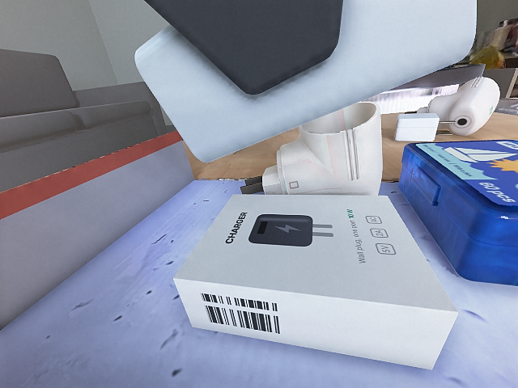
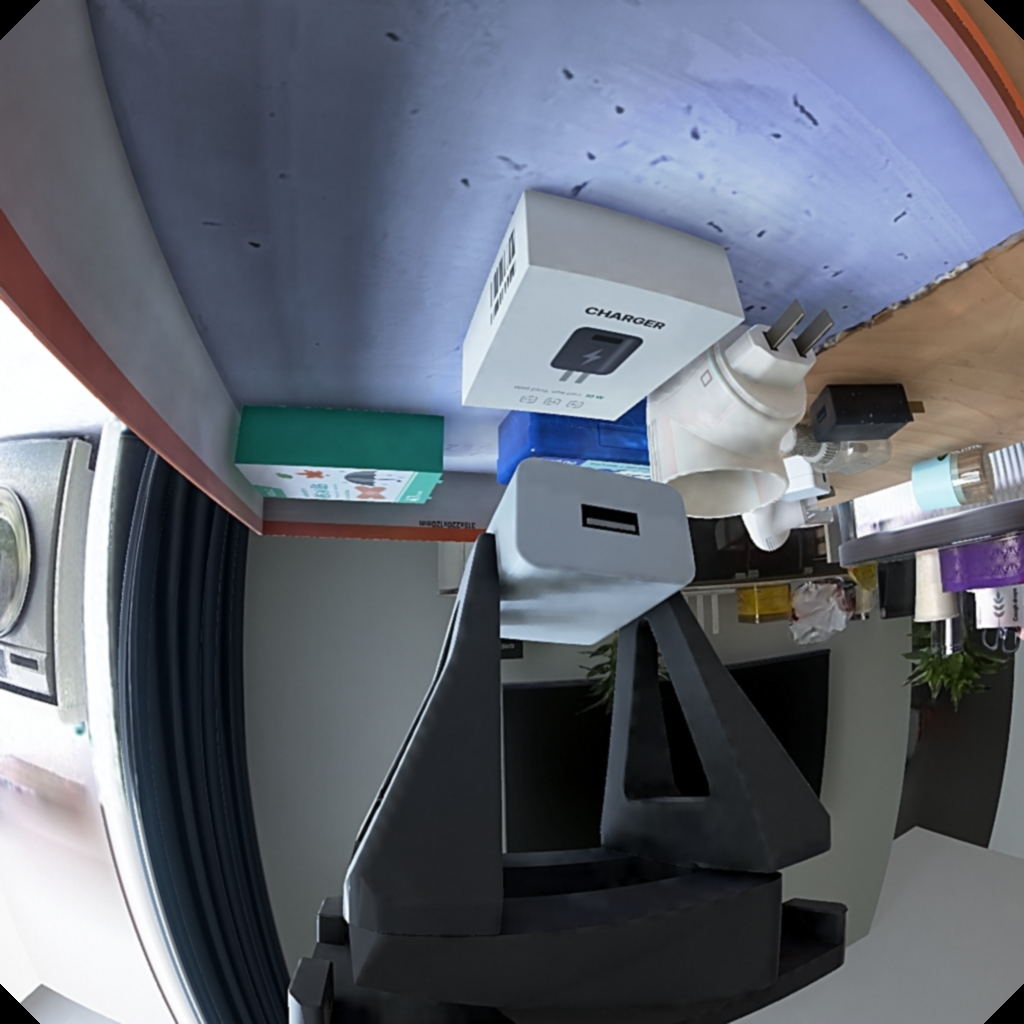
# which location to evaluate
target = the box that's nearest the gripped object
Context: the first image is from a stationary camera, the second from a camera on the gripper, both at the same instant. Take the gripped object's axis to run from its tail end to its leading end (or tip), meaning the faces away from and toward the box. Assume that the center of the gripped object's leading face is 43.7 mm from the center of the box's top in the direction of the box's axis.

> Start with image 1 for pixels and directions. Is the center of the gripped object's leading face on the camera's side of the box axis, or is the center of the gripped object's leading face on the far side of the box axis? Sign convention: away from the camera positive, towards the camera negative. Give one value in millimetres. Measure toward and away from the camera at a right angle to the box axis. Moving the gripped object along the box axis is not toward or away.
-7
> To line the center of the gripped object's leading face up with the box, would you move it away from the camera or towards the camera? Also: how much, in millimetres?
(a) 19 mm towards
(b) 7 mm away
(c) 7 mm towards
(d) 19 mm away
b
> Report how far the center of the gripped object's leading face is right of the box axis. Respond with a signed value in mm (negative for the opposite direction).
3
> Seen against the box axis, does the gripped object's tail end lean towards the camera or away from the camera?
towards
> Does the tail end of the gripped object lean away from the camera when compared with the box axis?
no
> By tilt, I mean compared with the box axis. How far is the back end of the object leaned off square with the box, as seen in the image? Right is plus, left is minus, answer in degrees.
-19°
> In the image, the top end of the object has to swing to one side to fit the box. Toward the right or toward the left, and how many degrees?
Toward the right, 19°
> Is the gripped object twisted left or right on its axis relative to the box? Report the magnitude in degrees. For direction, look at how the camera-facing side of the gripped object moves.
right, 1°
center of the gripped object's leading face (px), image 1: (307,103)
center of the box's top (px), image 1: (299,229)
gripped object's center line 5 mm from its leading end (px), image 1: (300,83)
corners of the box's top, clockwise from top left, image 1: (232,193), (388,194), (462,314), (170,279)
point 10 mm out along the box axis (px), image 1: (299,205)
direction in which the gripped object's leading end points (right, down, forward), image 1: [0.43, 0.78, 0.46]
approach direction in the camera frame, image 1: [0.11, 0.89, 0.45]
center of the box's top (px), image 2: (585,364)
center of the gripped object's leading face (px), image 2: (566,522)
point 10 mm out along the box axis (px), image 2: (587,397)
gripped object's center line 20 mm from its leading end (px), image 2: (568,597)
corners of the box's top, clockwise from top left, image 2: (527,263), (747,319), (615,421), (460,406)
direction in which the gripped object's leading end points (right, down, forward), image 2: [0.02, -0.86, 0.51]
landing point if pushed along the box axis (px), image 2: (558,366)
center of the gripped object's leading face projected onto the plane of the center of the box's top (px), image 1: (308,241)
